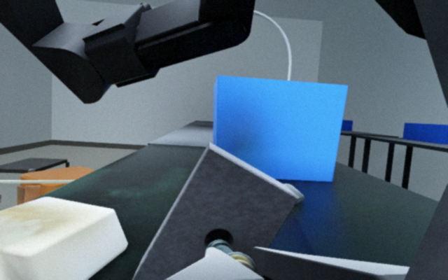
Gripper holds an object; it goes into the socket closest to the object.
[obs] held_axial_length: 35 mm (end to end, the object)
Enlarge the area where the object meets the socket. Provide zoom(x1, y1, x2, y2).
zoom(170, 180, 270, 280)
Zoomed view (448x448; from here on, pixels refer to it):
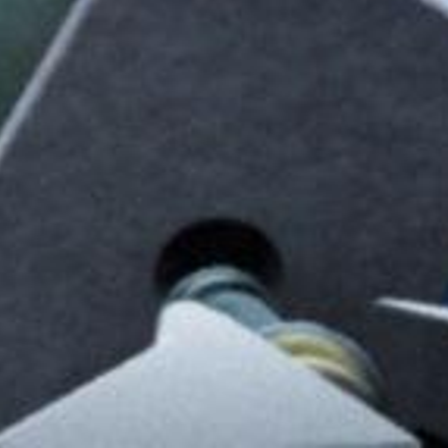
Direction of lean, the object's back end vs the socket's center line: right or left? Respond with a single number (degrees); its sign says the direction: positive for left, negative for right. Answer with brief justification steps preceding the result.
Leading end at (216, 330)
10 mm back along its center line: (235, 361)
If it were straight, that would be at (219, 377)
The difference has a component of 16.4 px right
At about 9.36 px/mm, that's 16.4 / 9.36 = 1.8 mm
Its back end leans asin(1.8 / 10) = 10° that way, so its leading end points left
Final answer: -10
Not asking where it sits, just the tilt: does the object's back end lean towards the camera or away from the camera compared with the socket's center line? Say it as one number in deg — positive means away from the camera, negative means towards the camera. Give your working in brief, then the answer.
Leading end at (216, 330)
10 mm back along its center line: (235, 361)
If it were straight, that would be at (219, 377)
The difference has a component of 13.5 px towards the camera
At about 8.91 px/mm, that's 13.5 / 8.91 = 1.5 mm
Its back end leans asin(1.5 / 10) = 9° that way, so its leading end points away from the camera
Final answer: -9
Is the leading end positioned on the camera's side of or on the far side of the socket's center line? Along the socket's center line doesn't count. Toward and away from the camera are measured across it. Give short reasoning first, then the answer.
Leading end at (216, 330), socket at (219, 283)
Gap along the axis ≈ 6.6 mm
Pushed straight in, it lands at (215, 303)
Its miss has a component of 19.5 px away from the camera
Scale that way ≈ 7.99 px/mm
Offset = 19.5 / 7.99 = 2.4 mm
Final answer: far side
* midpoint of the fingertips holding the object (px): (277, 367)
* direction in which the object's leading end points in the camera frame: [-0.22, 0.07, 0.97]
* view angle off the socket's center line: 26°
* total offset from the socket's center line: 2.5 mm
